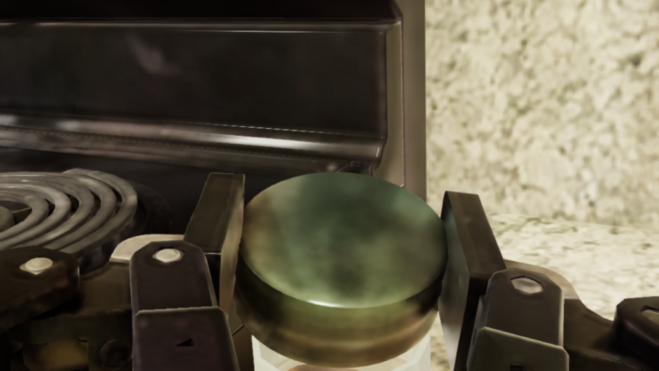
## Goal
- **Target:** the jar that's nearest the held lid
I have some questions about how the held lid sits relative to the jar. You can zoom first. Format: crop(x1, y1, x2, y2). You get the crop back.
crop(110, 21, 460, 371)
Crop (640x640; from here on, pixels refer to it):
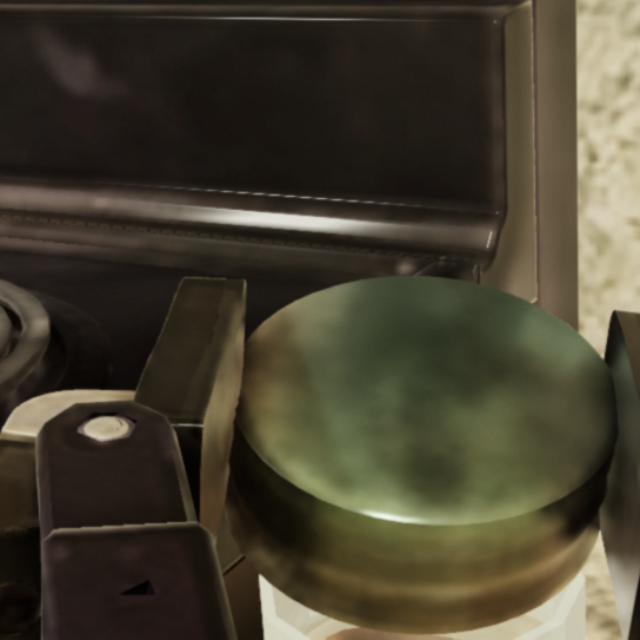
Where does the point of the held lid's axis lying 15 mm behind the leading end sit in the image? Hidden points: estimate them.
(424, 387)
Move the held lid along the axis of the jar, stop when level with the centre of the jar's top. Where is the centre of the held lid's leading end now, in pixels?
(417, 577)
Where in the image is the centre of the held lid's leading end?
(413, 488)
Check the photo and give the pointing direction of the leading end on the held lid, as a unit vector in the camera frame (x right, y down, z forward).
[-0.07, 0.82, 0.56]
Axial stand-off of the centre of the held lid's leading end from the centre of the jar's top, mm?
12 mm
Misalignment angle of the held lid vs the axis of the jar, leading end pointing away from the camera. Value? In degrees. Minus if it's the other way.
+17
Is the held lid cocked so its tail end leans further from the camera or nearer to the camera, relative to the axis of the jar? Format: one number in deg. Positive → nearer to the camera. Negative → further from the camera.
+17
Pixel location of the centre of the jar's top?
(419, 576)
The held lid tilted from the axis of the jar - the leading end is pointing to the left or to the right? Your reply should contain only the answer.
left
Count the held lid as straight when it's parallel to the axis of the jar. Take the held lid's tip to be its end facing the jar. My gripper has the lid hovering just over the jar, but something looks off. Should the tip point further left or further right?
Further right.
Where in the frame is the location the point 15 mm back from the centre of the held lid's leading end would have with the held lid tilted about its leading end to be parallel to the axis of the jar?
(407, 368)
